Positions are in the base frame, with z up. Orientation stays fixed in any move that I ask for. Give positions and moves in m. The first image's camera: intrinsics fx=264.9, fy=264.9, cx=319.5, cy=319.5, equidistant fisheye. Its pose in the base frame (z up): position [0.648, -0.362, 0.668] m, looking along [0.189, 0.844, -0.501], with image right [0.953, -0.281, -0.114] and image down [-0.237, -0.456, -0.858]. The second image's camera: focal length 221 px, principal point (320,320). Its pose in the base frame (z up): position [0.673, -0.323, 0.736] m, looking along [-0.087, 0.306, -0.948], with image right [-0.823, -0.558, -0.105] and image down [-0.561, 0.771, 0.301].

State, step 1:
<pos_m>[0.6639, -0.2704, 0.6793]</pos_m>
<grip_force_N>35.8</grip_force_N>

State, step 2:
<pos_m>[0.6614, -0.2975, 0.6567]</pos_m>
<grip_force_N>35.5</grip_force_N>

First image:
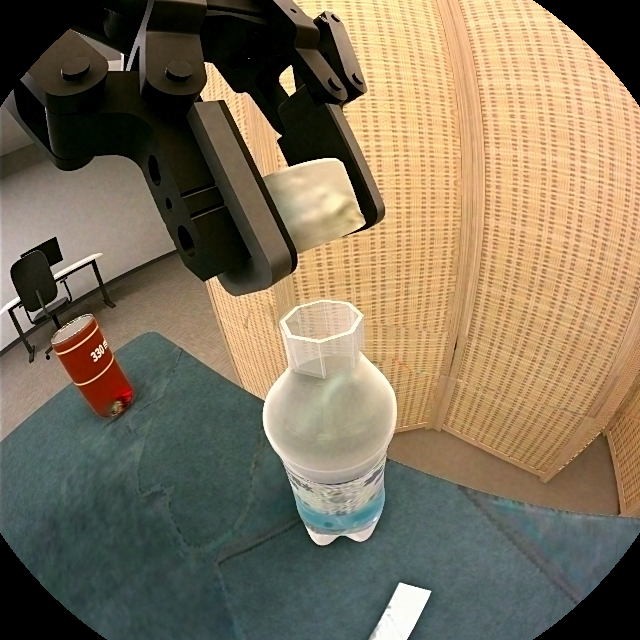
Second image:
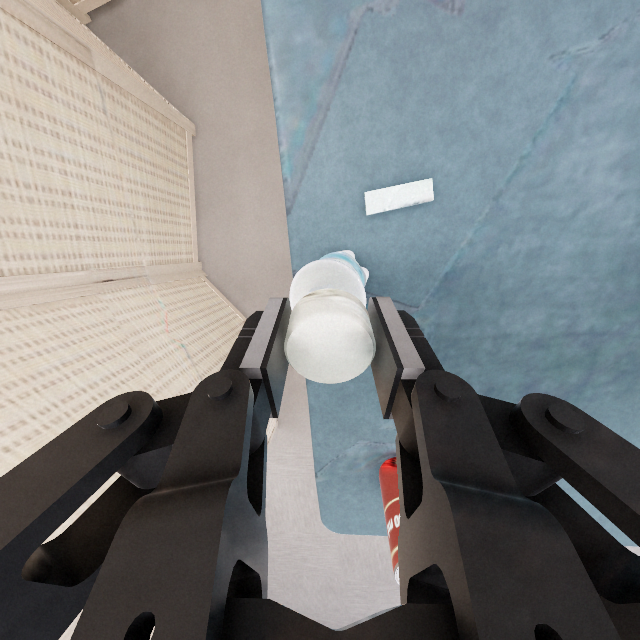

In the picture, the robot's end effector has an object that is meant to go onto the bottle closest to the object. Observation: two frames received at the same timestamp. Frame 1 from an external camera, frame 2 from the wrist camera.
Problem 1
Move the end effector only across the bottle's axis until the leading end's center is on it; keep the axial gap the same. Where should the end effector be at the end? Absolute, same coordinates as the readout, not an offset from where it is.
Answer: [0.6640, -0.2929, 0.6567]

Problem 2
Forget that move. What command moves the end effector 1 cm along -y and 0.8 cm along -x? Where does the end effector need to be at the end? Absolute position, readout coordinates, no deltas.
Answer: [0.6534, -0.3075, 0.6567]
